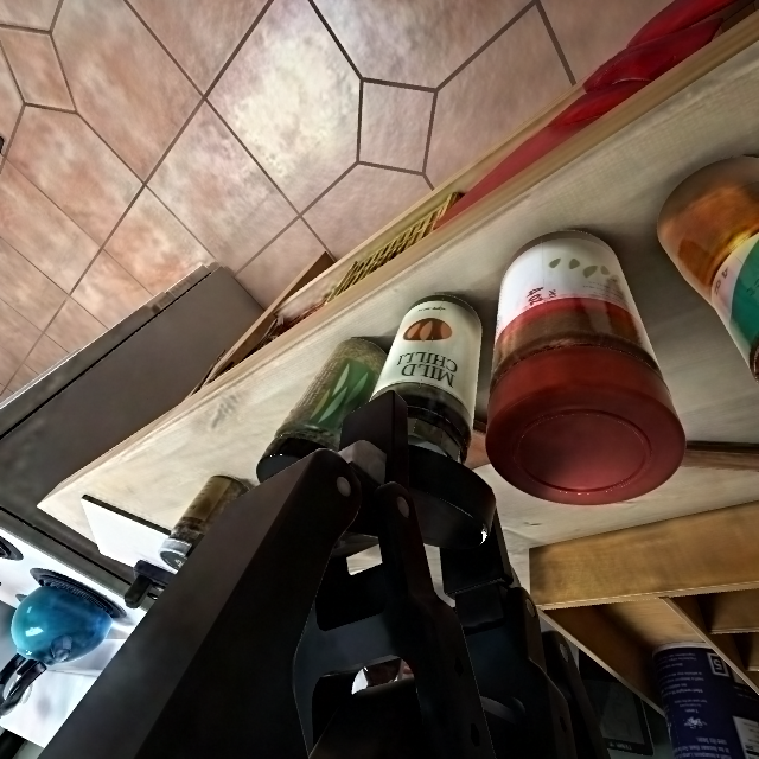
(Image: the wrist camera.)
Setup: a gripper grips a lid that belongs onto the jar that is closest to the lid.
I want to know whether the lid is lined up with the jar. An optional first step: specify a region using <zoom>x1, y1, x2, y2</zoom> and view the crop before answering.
<zoom>320, 260, 670, 610</zoom>
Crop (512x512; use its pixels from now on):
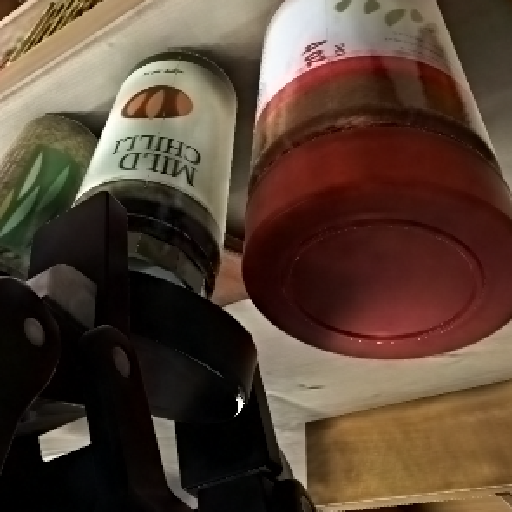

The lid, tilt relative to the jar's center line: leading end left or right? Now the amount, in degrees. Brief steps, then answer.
Leading end at (146, 326)
10 mm back along its center line: (133, 367)
If it were straight, that would be at (138, 364)
The difference has a component of 3.9 px left
At about 4.68 px/mm, that's 3.9 / 4.68 = 0.8 mm
Its tail end leans asin(0.8 / 10) = 5° that way, so its leading end points right
Answer: right, 5 degrees

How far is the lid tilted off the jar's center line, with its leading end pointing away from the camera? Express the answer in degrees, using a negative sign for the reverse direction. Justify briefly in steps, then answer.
If it were straight, the lid would be seen about 54° from end-on
It's seen about 66° from end-on
Its tail end leans 66 - 54 = 12° away from the camera, so its leading end points toward the camera
Answer: -12

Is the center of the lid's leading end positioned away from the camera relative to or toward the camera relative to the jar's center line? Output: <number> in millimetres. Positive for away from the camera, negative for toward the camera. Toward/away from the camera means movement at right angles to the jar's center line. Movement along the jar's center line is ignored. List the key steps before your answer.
Leading end at (146, 326), jar at (126, 304)
Gap along the axis ≈ 21.8 mm
Pushed straight on, it lands at (162, 257)
Its miss has a component of 54.7 px toward the camera
Scale that way ≈ 2.41 px/mm
Offset = 54.7 / 2.41 = 22.7 mm
Answer: -22.7

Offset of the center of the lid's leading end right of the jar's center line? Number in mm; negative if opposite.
6.2
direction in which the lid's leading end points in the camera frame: [0.34, -0.74, 0.57]
